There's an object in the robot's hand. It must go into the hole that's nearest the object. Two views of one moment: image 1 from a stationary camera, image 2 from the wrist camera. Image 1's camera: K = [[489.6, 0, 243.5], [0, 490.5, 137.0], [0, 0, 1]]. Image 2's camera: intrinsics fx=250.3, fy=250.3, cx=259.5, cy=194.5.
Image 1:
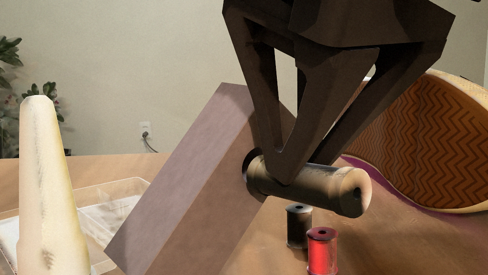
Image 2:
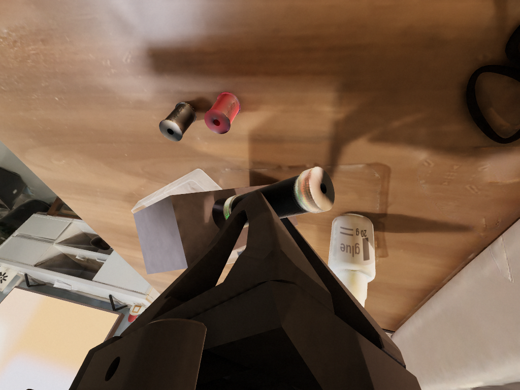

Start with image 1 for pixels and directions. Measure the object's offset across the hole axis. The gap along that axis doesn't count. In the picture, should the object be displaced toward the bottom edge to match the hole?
No
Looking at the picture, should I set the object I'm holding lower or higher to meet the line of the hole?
higher
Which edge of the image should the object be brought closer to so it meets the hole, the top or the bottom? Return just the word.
top
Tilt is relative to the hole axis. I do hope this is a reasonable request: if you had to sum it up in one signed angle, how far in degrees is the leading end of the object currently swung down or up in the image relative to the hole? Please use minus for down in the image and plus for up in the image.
-6°
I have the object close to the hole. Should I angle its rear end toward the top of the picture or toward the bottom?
Bottom
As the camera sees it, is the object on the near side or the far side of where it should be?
the near side
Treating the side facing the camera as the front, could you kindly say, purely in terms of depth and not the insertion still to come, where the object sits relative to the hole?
In front of it
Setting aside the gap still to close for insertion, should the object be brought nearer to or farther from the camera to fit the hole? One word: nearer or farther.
farther
